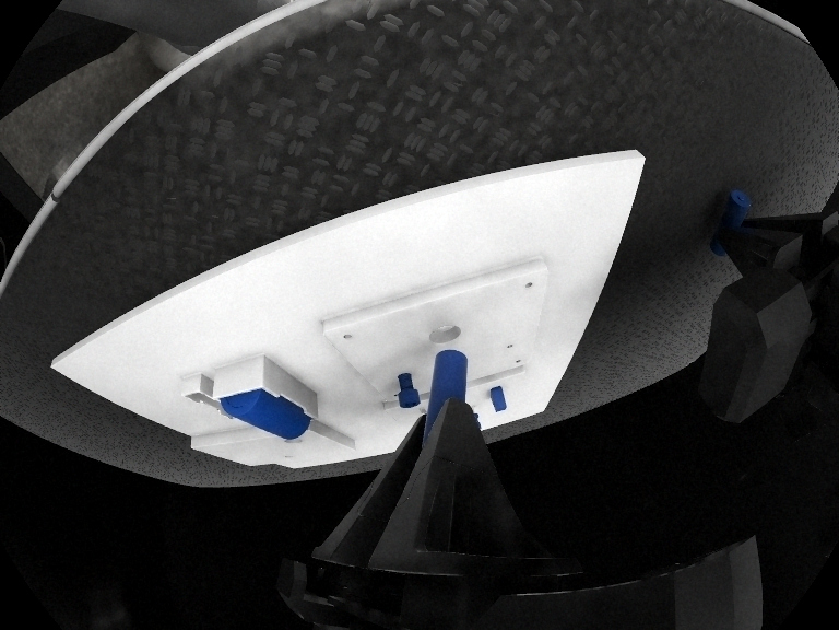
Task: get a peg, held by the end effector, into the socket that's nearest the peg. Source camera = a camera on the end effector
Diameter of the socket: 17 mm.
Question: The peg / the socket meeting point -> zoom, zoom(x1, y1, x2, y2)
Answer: zoom(380, 300, 500, 420)
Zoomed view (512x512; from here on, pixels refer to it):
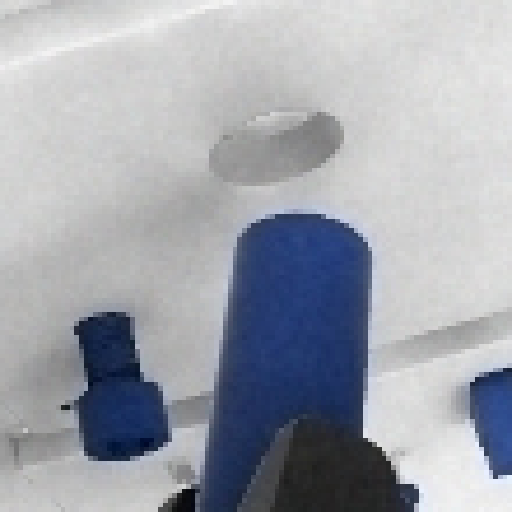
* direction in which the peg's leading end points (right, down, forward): [0.14, -0.67, 0.73]
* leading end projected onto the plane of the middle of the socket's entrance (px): (268, 127)
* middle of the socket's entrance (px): (277, 150)
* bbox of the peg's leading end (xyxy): [234, 208, 373, 299]
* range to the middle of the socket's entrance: 17.3 cm
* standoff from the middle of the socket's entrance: 1.77 cm
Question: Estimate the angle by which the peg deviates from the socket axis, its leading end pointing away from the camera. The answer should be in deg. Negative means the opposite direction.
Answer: 17
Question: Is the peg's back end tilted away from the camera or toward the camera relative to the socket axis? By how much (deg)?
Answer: 17 degrees toward
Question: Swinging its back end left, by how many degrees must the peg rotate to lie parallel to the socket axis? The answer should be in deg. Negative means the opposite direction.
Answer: -16
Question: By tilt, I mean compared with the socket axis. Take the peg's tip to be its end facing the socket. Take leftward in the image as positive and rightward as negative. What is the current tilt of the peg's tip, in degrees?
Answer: -16°
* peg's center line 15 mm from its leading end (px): (292, 361)
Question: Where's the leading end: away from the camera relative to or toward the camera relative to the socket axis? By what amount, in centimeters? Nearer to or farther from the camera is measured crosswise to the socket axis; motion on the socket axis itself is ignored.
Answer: 0.61 cm toward
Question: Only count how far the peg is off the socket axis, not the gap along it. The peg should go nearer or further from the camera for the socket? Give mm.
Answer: Further, 6.1 mm.
